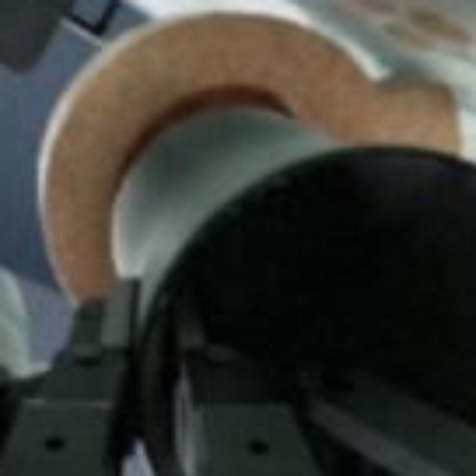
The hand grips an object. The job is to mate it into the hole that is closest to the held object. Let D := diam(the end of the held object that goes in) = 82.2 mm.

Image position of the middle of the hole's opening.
(230, 203)
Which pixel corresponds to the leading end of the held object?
(232, 227)
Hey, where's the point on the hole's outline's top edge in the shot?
(234, 84)
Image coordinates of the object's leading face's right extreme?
(348, 222)
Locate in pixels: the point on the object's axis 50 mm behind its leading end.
(284, 285)
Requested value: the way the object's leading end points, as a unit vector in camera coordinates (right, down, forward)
[-0.11, -0.18, 0.98]
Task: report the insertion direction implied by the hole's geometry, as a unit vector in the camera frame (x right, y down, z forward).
[-0.17, -0.22, 0.96]
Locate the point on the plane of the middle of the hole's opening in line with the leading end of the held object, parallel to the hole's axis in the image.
(219, 214)
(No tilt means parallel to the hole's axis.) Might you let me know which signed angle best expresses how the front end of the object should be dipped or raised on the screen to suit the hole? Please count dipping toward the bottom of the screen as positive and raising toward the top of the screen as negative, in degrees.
-2°
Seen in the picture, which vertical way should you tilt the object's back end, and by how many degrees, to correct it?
Down, 2°
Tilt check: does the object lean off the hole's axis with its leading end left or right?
right
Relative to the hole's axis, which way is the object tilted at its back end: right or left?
left
